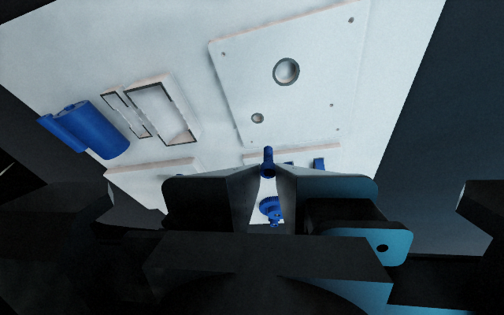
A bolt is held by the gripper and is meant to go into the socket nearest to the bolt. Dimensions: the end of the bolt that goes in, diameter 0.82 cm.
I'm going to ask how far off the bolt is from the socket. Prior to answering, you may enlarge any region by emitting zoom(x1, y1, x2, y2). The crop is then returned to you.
zoom(240, 80, 340, 180)
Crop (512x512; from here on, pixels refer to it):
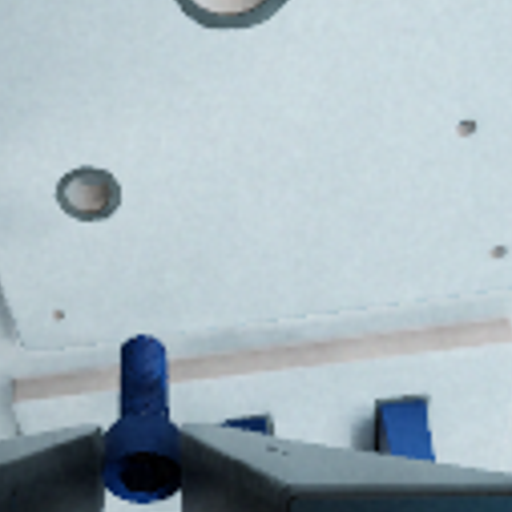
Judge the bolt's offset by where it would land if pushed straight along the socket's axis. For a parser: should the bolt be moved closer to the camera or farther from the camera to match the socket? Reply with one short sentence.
It should be moved closer to the camera.
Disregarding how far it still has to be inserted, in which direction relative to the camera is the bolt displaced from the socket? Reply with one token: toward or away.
away
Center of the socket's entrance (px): [88, 194]
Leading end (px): [143, 352]
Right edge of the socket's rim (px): [111, 195]
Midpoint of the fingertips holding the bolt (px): [151, 446]
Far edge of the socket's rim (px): [88, 214]
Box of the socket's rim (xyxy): [66, 175, 111, 213]
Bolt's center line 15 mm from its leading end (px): [143, 414]
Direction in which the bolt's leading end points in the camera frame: [0.07, -0.71, 0.70]
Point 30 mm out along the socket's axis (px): [80, 292]
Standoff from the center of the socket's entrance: 35 mm
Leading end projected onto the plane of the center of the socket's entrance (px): [144, 232]
